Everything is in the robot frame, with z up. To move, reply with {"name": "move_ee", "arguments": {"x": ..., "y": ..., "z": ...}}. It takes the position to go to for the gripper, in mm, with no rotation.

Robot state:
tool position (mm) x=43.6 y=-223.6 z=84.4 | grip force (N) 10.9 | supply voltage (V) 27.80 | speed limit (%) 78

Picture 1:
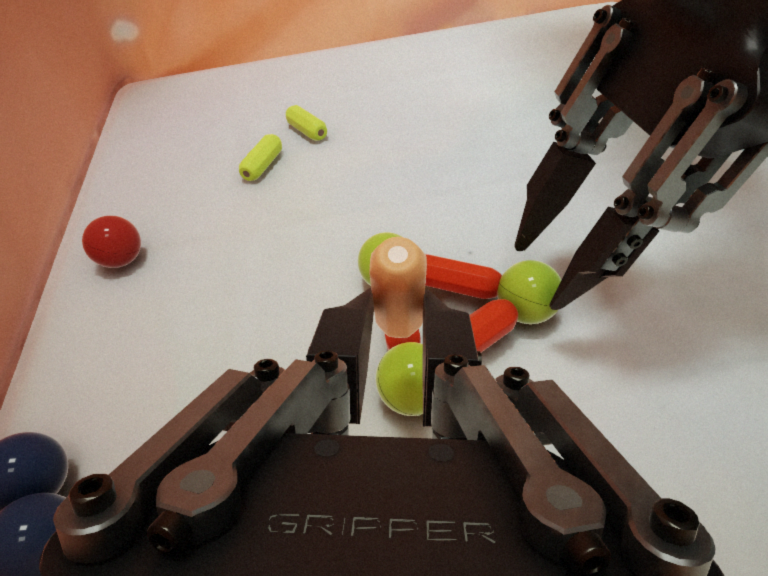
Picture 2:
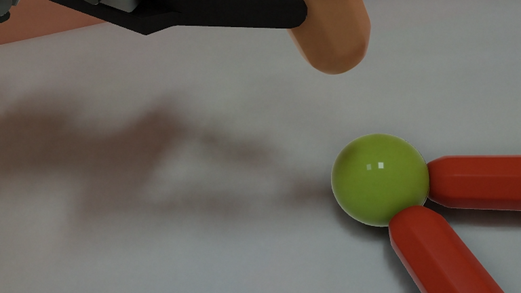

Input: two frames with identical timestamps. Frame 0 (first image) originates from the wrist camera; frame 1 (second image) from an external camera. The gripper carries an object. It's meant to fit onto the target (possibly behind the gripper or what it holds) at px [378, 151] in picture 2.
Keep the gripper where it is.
{"name": "move_ee", "arguments": {"x": 43.6, "y": -223.6, "z": 84.4}}
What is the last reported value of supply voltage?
27.80 V
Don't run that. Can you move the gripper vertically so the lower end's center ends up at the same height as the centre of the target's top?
{"name": "move_ee", "arguments": {"x": 43.6, "y": -223.6, "z": 73.7}}
